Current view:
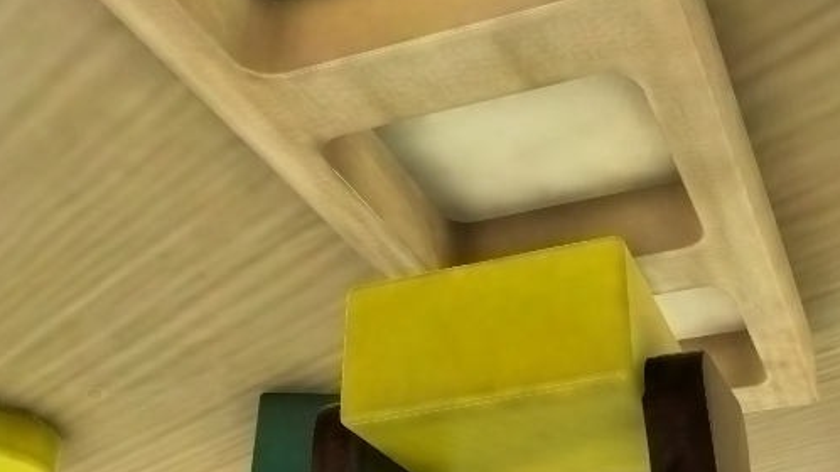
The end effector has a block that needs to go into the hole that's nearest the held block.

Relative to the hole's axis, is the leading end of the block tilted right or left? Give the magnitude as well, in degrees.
1° left
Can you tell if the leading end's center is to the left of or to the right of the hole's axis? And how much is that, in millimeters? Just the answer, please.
0.1 mm right
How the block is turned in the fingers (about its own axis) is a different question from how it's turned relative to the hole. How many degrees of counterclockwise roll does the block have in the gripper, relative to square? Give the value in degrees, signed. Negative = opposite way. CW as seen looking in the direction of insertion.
-2
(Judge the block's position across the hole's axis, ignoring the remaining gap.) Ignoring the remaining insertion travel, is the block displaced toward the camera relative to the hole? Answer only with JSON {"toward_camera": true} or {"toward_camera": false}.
{"toward_camera": true}
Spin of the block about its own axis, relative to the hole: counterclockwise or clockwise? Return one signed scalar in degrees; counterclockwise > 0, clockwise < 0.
-1
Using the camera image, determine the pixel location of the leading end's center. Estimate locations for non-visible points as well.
(526, 319)
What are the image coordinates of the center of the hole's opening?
(525, 198)
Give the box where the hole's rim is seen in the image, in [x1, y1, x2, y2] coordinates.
[309, 67, 710, 293]
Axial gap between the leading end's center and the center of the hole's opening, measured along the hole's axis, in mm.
18.3 mm
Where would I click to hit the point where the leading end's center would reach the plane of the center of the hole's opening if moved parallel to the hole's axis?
(526, 191)
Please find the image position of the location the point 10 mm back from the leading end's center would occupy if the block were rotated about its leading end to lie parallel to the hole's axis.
(526, 397)
